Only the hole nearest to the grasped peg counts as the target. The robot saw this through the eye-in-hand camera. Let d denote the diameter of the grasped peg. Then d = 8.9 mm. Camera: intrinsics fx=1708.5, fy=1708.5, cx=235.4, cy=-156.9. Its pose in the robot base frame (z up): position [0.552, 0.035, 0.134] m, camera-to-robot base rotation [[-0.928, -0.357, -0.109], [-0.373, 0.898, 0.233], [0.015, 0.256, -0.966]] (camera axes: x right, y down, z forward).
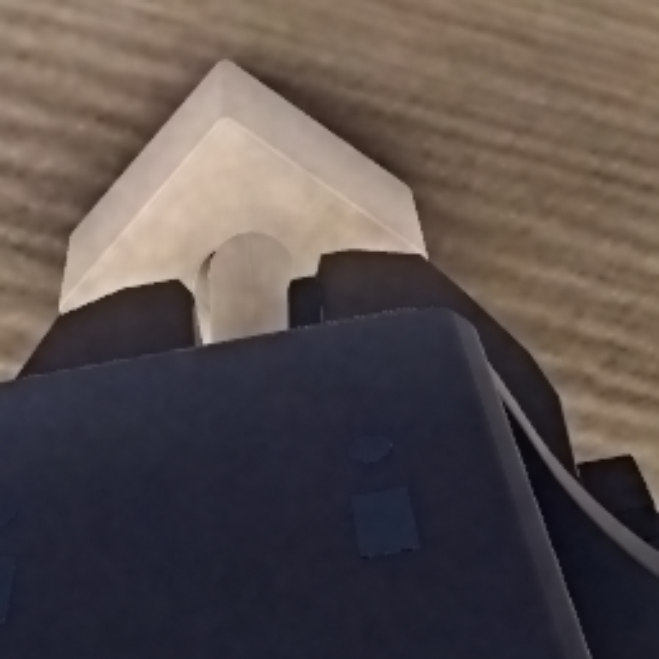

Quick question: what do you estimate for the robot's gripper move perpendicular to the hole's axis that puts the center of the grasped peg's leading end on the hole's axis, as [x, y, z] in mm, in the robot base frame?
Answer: [-1.6, 7.1, 0.0]
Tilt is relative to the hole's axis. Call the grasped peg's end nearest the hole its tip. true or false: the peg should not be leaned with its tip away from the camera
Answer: true
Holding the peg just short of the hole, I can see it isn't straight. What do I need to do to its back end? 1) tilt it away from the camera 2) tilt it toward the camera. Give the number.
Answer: 1
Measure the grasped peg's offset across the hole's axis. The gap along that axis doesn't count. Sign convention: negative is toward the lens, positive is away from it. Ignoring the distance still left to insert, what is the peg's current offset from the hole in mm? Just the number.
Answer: -7.1
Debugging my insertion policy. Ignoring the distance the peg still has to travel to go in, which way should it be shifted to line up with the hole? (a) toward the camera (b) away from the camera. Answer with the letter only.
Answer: b
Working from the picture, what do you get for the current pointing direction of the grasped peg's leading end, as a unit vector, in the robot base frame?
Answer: [-0.01, 0.06, -1.00]
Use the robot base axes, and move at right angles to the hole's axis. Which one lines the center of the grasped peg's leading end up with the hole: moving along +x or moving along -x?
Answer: -x
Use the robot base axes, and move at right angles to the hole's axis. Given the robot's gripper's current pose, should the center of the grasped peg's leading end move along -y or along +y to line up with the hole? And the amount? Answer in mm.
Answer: 7.1 mm +y
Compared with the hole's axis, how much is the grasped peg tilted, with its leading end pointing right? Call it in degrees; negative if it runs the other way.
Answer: -1
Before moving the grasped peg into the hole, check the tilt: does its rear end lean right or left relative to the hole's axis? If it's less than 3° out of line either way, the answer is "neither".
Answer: neither
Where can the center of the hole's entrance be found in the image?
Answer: (239, 286)
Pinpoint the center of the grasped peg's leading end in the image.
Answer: (251, 269)
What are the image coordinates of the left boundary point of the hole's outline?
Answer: (194, 288)
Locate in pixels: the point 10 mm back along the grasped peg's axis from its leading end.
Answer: (255, 314)
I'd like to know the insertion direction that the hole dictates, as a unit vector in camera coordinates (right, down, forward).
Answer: [-0.02, -0.26, 0.97]
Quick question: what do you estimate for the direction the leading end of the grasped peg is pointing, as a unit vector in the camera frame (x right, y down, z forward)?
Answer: [-0.03, -0.20, 0.98]
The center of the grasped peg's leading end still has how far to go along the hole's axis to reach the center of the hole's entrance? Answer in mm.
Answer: 9.1 mm
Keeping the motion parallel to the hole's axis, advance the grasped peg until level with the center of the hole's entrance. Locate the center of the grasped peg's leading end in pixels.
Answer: (249, 227)
